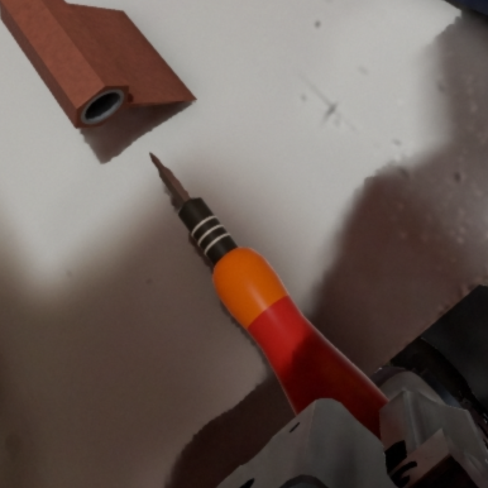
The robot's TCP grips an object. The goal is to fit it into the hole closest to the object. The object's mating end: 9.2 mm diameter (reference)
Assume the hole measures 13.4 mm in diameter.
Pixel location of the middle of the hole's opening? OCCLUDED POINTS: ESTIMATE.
(102, 107)
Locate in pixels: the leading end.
(149, 152)
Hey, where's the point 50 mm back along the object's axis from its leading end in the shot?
(245, 282)
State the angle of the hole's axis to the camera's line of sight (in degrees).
62°
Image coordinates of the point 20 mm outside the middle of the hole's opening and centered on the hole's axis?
(136, 152)
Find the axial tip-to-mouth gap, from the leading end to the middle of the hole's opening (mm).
20.8 mm
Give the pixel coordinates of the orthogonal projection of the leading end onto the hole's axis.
(137, 154)
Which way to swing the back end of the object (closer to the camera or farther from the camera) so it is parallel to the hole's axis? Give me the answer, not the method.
farther
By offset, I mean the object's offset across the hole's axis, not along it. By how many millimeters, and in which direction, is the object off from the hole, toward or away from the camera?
5.1 mm away from the camera
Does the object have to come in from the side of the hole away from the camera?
Yes
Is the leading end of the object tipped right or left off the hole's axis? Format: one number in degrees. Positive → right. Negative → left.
0
